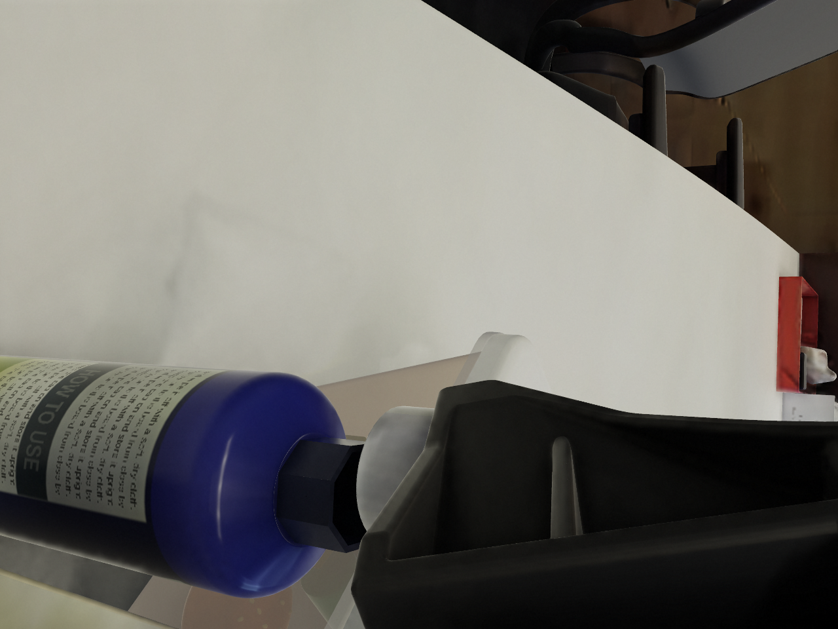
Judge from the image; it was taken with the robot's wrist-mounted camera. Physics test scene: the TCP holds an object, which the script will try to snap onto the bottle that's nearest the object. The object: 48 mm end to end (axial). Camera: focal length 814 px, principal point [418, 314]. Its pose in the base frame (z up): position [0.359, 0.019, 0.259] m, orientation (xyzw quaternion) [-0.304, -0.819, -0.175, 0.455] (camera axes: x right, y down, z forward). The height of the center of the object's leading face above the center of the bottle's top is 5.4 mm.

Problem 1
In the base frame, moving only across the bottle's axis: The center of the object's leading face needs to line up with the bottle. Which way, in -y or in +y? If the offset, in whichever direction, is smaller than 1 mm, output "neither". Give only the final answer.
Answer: neither
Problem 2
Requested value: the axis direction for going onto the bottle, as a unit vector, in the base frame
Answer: [0.00, 0.00, -1.00]
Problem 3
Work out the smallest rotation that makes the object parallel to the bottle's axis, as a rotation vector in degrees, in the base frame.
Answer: [0, 0, 0]
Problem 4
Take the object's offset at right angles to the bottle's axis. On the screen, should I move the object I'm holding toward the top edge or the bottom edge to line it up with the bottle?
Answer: bottom
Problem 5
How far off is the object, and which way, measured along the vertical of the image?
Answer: 6 mm toward the top
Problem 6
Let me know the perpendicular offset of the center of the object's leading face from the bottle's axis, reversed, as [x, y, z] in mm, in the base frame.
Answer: [6.7, 0.5, 0.0]
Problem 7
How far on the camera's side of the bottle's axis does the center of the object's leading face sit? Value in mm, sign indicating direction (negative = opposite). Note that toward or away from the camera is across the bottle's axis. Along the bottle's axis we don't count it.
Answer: -3
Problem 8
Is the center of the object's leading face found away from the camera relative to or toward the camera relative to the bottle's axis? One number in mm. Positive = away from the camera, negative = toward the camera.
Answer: 3
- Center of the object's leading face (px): [394, 473]
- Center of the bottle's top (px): [361, 497]
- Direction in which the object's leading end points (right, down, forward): [-0.85, -0.02, 0.52]
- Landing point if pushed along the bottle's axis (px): [374, 470]
